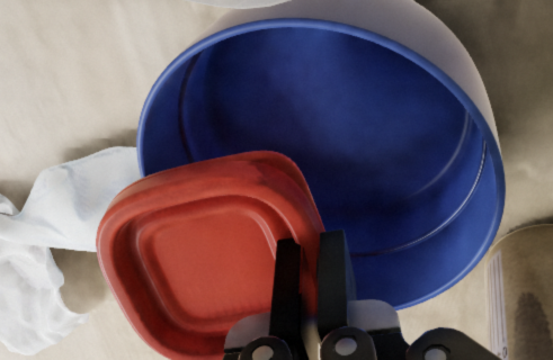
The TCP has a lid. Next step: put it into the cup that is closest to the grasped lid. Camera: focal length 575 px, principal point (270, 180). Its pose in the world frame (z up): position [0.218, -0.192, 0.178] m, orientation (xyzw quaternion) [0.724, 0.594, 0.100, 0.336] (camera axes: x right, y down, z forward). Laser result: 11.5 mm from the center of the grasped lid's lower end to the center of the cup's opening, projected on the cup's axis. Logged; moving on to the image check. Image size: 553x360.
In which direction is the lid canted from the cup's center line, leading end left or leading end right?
left
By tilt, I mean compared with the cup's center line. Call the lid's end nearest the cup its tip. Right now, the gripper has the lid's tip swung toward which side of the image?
Left
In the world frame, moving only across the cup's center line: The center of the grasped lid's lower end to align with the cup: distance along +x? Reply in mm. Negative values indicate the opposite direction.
-13
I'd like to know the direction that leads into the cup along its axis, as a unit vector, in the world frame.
[0.00, 0.00, -1.00]
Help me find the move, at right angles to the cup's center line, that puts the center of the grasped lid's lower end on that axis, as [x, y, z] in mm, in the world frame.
[-12.8, 27.5, 0.0]
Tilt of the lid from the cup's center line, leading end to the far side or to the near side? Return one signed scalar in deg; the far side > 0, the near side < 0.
13
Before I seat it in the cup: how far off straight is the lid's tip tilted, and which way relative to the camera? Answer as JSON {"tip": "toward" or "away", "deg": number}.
{"tip": "away", "deg": 13}
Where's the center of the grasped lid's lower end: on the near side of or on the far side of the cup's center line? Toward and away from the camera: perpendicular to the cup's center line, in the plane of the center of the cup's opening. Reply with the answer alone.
far side
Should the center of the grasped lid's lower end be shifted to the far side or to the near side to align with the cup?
near side
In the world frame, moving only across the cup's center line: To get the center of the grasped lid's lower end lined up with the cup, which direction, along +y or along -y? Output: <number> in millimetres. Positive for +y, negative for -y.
28
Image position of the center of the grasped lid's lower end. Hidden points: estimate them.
(224, 256)
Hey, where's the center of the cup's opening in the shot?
(307, 195)
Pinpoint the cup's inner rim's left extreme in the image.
(143, 131)
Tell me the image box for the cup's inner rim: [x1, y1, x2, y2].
[142, 27, 496, 312]
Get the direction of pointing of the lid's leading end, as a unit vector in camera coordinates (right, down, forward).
[0.11, -0.46, 0.88]
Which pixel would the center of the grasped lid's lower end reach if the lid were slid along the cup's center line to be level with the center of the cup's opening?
(235, 231)
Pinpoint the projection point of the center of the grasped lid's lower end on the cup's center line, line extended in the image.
(298, 221)
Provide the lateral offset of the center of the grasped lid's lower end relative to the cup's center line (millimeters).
30 mm
